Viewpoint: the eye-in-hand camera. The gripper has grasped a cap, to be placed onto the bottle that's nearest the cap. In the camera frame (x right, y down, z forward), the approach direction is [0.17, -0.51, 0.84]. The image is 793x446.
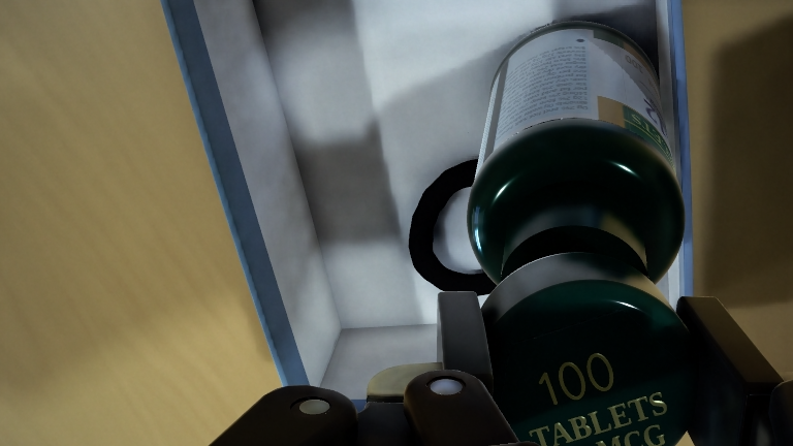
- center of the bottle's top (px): [573, 288]
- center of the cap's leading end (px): [572, 347]
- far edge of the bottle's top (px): [573, 346]
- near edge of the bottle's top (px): [573, 224]
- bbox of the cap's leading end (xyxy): [469, 250, 676, 438]
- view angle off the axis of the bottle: 35 deg
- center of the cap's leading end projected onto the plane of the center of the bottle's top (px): [572, 288]
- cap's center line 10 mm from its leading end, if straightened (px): [572, 382]
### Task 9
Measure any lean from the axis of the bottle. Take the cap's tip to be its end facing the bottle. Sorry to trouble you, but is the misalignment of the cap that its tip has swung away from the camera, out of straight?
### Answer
Yes
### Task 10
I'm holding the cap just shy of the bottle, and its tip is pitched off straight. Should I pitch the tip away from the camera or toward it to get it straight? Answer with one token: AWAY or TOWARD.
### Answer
TOWARD
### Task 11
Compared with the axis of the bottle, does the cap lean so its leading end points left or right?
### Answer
left
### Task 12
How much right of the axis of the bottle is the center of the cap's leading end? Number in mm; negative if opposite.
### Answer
-0.2
